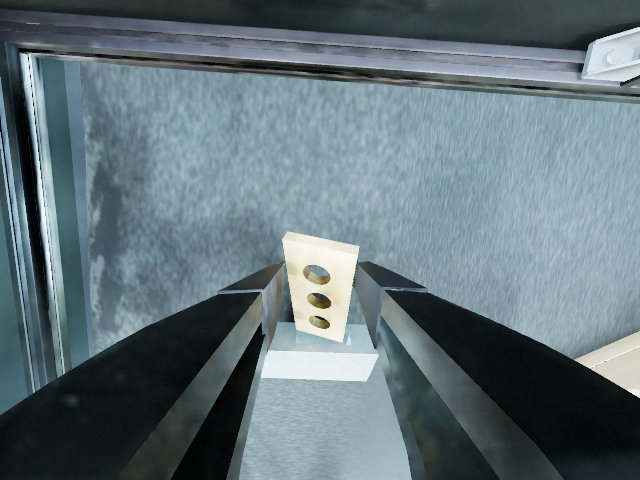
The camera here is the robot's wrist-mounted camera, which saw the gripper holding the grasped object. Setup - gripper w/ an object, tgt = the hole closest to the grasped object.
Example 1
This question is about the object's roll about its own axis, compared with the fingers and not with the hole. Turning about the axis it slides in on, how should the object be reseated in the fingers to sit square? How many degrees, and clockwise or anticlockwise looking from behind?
16 degrees anticlockwise
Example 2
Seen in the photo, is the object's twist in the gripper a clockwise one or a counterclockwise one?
It's a clockwise twist.
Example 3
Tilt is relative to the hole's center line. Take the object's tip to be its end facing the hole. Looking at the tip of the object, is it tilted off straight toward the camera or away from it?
Toward
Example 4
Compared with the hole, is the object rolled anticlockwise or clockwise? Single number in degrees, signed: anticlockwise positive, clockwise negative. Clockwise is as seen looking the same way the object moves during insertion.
-14
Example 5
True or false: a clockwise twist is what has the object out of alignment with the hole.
True
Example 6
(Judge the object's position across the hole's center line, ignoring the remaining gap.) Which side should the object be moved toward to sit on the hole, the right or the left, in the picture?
right
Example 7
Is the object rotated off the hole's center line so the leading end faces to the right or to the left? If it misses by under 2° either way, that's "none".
none
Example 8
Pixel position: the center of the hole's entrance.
[323, 336]
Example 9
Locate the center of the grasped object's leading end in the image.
[319, 332]
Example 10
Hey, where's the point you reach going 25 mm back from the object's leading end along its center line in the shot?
[320, 308]
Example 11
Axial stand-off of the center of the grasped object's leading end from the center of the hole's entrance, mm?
5.1 mm
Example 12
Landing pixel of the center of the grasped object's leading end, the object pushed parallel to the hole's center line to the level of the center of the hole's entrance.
[319, 335]
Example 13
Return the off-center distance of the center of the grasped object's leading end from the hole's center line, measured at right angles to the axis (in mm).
2.0
